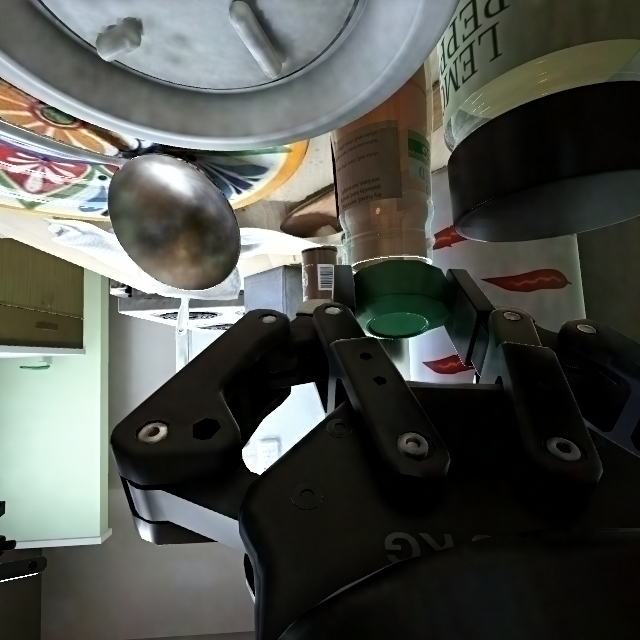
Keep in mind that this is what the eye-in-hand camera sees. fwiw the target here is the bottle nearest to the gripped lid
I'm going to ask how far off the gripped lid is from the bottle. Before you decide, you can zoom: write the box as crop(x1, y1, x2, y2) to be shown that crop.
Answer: crop(310, 220, 470, 380)
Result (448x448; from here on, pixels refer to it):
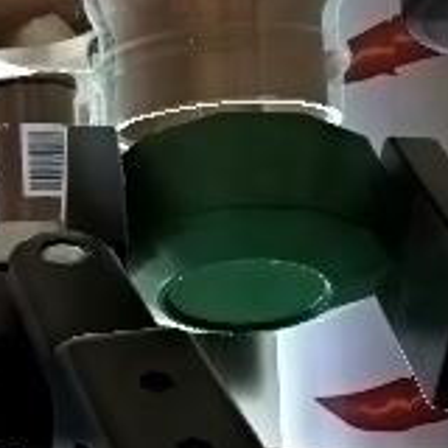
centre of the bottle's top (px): (222, 130)
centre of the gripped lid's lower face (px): (239, 190)
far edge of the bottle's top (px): (224, 153)
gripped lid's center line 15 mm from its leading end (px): (245, 282)
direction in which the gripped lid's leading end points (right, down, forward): [0.03, -0.90, 0.44]
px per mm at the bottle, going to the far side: 1.5
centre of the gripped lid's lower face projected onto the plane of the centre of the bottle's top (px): (235, 128)
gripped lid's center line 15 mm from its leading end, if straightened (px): (245, 292)
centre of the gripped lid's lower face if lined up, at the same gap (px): (226, 191)

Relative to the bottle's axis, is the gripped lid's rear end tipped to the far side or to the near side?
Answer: near side

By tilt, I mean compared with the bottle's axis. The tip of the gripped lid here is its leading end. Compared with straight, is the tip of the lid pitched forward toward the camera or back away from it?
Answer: The tip is pitched back away from the camera.
